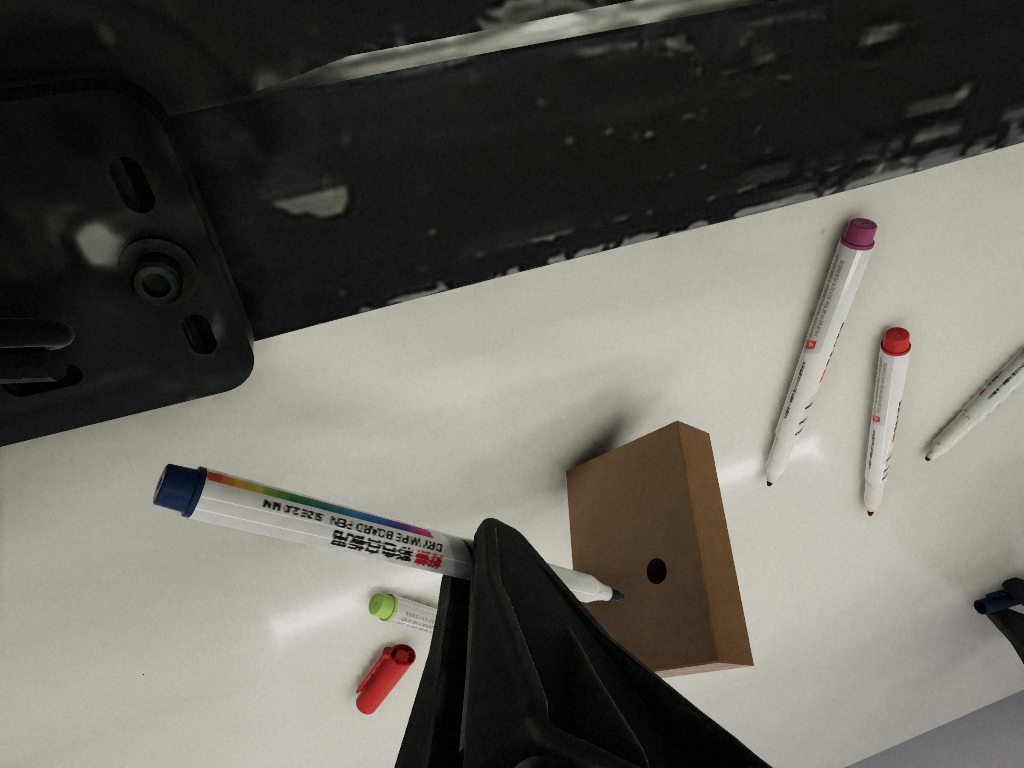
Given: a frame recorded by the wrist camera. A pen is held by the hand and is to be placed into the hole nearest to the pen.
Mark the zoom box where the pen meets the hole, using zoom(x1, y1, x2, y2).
zoom(530, 540, 670, 680)
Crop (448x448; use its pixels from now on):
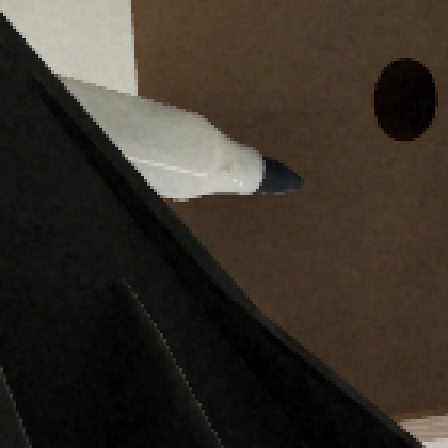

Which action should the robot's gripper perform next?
Swing the pen's rear end 3.2° down in the image and 3.2° toward the camera, pivoting on its leading end. Move the pen 9.8 mm up in the image. Then guide it straight in.

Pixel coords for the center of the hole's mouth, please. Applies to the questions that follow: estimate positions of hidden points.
[404, 99]

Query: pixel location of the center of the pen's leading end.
[300, 183]

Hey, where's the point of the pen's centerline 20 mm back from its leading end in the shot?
[145, 145]

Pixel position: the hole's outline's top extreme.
[409, 58]

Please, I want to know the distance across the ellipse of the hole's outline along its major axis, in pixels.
84 px

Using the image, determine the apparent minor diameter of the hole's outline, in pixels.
63 px

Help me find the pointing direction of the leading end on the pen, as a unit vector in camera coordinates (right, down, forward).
[0.80, 0.34, 0.50]

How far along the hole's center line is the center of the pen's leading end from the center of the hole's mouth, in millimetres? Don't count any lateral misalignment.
14.2 mm

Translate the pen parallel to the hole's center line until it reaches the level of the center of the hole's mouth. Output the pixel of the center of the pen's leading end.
[396, 199]
